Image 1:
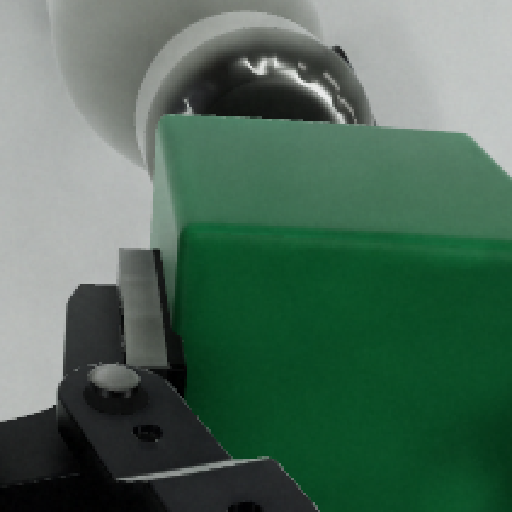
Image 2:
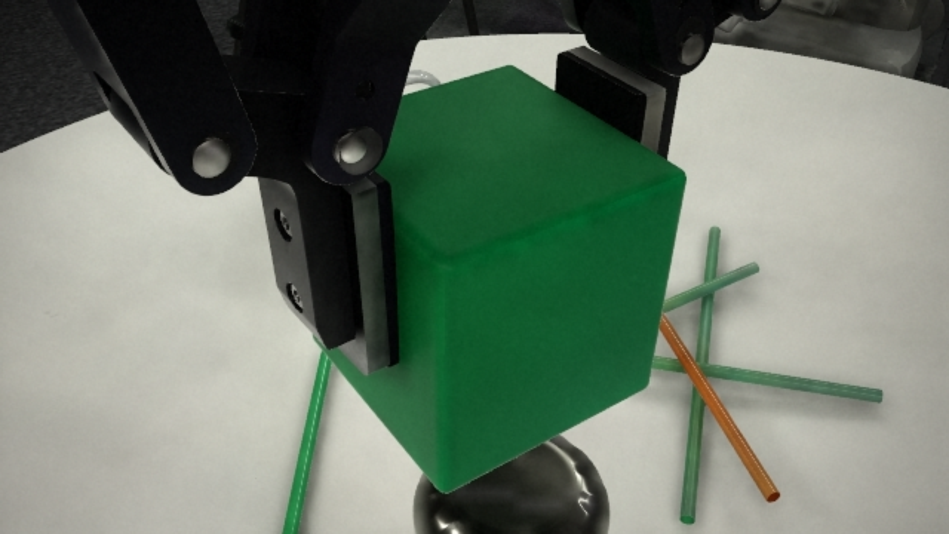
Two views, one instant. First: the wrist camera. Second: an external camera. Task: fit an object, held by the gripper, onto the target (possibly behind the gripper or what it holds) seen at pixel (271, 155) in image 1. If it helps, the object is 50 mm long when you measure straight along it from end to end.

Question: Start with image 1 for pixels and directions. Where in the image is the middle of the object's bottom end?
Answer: (302, 270)
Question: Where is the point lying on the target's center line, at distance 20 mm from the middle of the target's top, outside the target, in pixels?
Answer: (296, 189)
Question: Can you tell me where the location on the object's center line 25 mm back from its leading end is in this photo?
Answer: (330, 339)
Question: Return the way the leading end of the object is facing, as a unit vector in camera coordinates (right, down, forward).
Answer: [0.01, -0.50, 0.87]
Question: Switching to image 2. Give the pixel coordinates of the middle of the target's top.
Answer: (511, 481)
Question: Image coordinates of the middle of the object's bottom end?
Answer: (476, 364)
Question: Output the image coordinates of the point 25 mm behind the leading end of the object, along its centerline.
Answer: (479, 265)
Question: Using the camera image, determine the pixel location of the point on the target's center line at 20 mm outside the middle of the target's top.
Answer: (513, 419)
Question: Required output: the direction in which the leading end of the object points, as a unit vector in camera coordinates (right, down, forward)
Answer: [-0.02, 0.80, 0.60]
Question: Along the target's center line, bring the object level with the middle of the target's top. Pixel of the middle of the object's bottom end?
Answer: (477, 447)
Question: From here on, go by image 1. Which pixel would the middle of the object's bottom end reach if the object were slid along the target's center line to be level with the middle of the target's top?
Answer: (270, 216)
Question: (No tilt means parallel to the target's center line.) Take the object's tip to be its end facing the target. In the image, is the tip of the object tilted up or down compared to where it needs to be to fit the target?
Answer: up
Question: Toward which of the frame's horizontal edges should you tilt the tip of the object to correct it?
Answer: Toward the bottom edge
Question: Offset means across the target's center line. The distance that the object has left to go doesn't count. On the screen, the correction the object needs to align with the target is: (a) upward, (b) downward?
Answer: (a) upward
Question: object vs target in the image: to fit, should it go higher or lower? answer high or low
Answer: high
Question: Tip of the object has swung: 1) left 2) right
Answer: 2
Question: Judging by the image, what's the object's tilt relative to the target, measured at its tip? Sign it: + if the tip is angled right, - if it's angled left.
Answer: 3°
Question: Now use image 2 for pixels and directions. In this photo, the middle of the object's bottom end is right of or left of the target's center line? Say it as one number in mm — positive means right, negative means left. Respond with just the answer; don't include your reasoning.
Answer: -7.4
